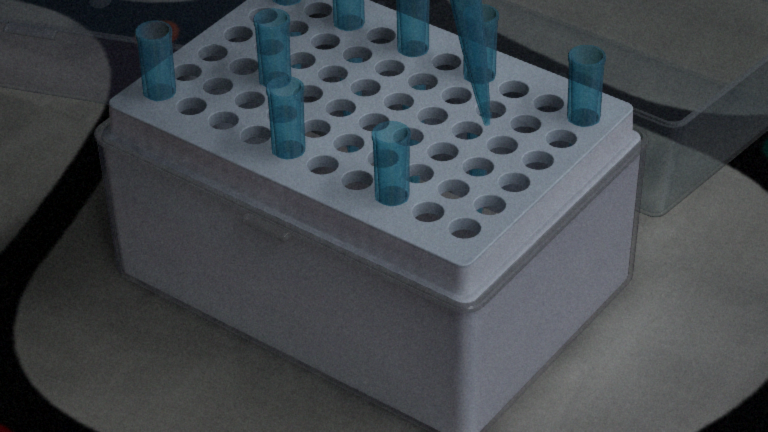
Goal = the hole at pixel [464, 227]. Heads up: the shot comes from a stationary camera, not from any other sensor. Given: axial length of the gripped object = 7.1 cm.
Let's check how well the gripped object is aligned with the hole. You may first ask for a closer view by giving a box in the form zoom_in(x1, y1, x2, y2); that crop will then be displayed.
zoom_in(290, 0, 630, 340)
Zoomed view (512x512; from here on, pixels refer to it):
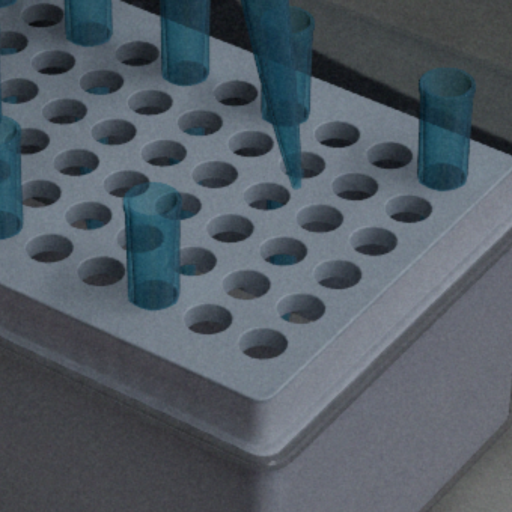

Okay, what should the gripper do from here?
Swing the gripped object's back end 7° right and 12° farther from the camera, pivoting on its bottom. Shift the gripped object 4.9 mm left. Then slide it straight in.
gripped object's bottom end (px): [296, 185]
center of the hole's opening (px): [262, 342]
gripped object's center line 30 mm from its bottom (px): [273, 49]
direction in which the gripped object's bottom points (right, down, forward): [0.15, 0.62, 0.77]
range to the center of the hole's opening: 49.7 cm

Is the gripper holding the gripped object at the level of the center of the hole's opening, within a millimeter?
no
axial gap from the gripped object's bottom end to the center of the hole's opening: 31.0 mm
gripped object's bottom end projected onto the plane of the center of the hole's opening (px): [293, 344]
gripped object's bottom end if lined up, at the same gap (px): [264, 184]
